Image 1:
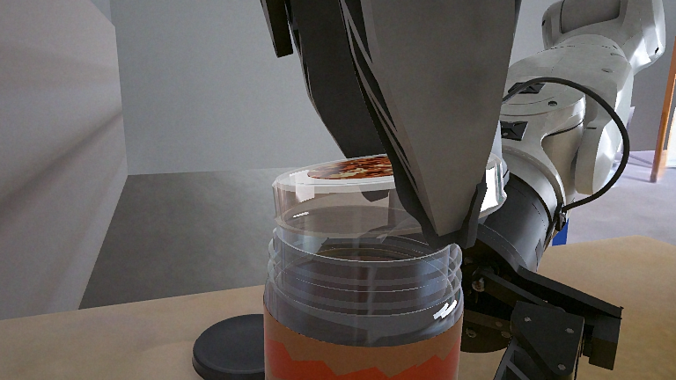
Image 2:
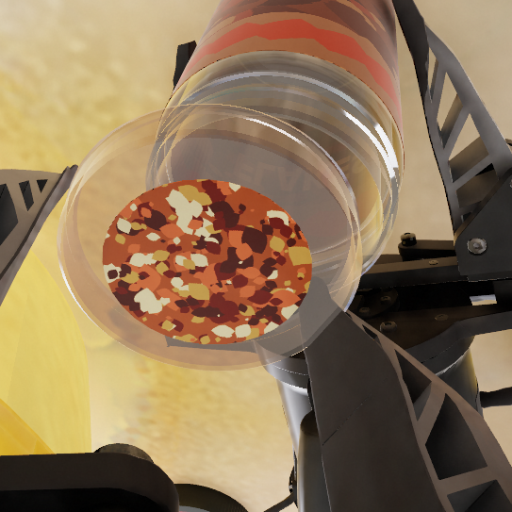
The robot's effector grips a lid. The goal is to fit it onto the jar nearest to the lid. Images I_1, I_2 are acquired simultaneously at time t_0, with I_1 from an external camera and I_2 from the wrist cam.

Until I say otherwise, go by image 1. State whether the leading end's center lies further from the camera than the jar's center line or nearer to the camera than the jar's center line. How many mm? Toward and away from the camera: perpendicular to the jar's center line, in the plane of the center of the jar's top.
8.8 mm nearer
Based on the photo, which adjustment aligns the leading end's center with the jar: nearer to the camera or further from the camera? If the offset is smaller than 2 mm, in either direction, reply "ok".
Further
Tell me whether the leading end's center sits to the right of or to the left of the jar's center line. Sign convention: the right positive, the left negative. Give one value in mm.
6.5
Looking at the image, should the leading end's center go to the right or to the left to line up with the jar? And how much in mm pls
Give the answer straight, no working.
6.5 mm left
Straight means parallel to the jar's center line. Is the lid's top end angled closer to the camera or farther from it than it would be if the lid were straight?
It's angled farther from the camera.
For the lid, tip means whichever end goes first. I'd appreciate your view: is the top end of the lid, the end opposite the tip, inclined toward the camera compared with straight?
No
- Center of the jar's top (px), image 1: (364, 228)
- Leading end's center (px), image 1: (387, 205)
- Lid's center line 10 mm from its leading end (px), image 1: (383, 171)
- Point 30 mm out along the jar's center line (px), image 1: (368, 134)
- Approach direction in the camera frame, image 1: [-0.02, 0.97, 0.23]
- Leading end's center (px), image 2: (209, 234)
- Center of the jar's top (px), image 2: (263, 216)
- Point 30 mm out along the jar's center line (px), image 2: (243, 309)
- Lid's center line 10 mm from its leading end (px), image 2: (206, 262)
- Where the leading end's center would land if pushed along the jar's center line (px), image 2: (217, 206)
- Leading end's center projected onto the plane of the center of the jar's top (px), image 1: (385, 238)
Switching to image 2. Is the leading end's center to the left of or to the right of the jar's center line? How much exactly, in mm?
10.9 mm left
